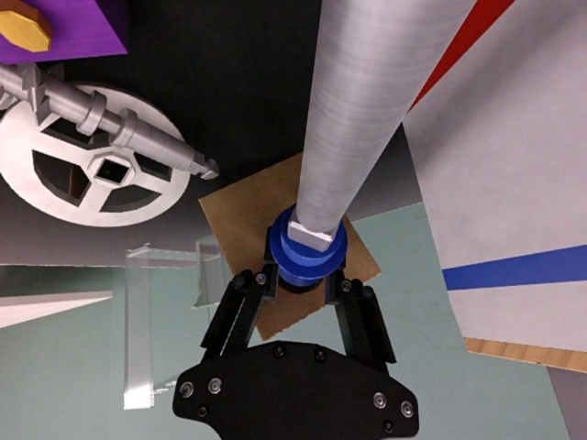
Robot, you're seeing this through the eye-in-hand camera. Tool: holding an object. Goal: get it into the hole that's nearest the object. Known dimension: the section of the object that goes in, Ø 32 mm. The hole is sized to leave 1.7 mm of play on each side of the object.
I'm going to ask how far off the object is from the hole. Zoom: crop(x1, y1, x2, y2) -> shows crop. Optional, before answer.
crop(250, 130, 420, 300)
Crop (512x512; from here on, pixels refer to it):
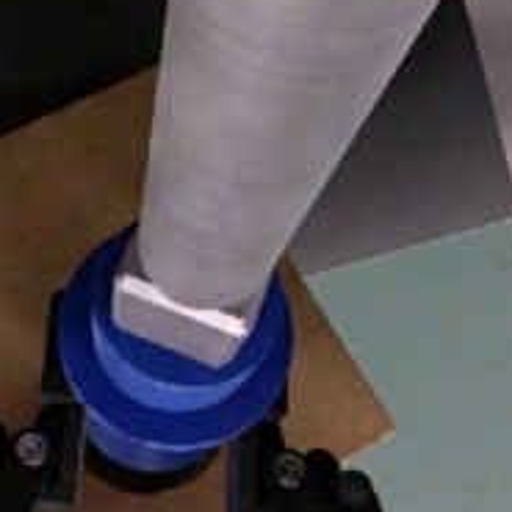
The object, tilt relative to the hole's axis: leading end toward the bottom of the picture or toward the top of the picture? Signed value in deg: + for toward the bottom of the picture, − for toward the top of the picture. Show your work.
Leading end at x=154, y=389
50 mm back along its center line: x=179, y=317
If it were straight, that would be at x=174, y=339
The difference has a component of 21.7 px toward the top of the picture
At about 7.17 px/mm, that's 21.7 / 7.17 = 3.0 mm
Its back end leans asin(3.0 / 50) = 3° that way, so its leading end points toward the bottom of the picture
So: 3
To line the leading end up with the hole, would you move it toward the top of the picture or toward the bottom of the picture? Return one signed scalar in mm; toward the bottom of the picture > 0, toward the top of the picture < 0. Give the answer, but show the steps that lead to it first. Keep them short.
Leading end at x=154, y=389, hole at x=146, y=407
Gap along the axis ≈ 8.1 mm
Pushed straight in, it lands at x=152, y=395
Its miss has a component of 12.2 px toward the top of the picture
Scale that way ≈ 4.75 px/mm
Offset = 12.2 / 4.75 = 2.6 mm
So: 2.6
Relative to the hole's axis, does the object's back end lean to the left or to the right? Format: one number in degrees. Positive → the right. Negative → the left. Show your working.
Leading end at x=154, y=389
50 mm back along its center line: x=179, y=317
If it were straight, that would be at x=174, y=339
The difference has a component of 6.1 px to the right
At about 7.31 px/mm, that's 6.1 / 7.31 = 0.8 mm
Its back end leans asin(0.8 / 50) = 1° that way, so its leading end points to the left
So: 1
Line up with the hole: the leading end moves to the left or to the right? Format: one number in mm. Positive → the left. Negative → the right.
1.1
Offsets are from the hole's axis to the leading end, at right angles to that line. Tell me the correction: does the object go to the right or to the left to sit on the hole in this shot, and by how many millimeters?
To the left, 1.1 millimeters
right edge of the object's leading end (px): x=232, y=390
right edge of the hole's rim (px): x=230, y=407
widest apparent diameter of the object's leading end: 159 px
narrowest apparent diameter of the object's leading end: 155 px
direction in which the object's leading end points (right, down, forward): [-0.04, 0.35, 0.93]
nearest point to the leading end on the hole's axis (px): x=148, y=402
